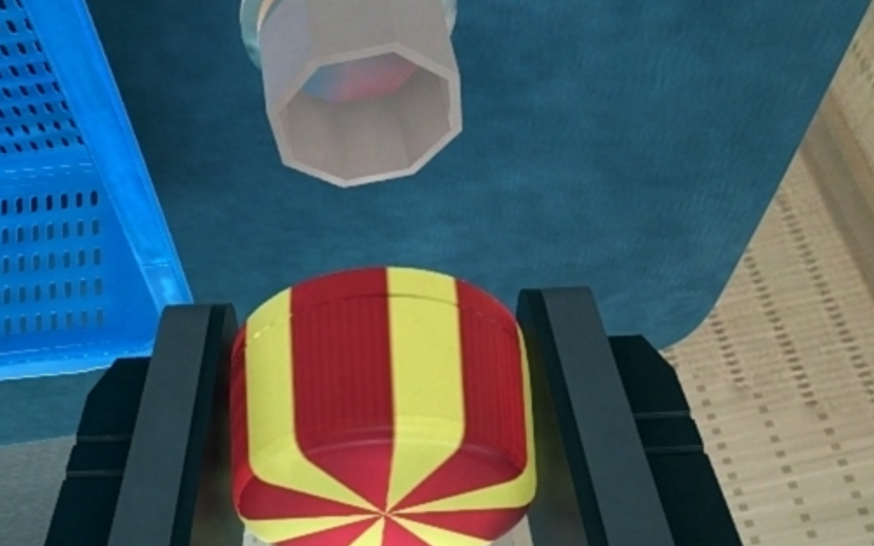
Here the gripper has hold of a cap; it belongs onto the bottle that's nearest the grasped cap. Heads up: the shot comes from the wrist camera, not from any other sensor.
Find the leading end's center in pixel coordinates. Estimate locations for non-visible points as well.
[378, 362]

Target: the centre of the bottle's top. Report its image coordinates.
[367, 121]

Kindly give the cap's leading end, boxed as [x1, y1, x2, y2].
[232, 264, 523, 437]

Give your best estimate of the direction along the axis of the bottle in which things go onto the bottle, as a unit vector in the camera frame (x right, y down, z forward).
[-0.13, -0.86, 0.50]

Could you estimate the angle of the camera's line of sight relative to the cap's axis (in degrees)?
54

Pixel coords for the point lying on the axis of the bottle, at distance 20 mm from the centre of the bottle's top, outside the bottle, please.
[390, 246]

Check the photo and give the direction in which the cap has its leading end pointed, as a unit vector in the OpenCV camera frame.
[-0.03, -0.79, 0.62]

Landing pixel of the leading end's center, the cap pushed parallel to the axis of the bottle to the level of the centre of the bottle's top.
[340, 123]

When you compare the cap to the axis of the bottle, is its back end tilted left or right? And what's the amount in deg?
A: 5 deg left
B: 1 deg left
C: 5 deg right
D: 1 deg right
A

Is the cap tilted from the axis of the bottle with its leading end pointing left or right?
Right

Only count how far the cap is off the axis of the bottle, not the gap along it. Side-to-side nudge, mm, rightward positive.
4 mm

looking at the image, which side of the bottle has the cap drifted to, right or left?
left

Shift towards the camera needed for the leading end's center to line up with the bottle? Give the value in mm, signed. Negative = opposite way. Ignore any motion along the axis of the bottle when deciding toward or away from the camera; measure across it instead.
0

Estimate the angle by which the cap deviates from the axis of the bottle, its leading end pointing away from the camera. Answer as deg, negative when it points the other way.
8

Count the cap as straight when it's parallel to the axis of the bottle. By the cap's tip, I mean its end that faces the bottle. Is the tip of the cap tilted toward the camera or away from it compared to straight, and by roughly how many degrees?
Away from the camera, 8°
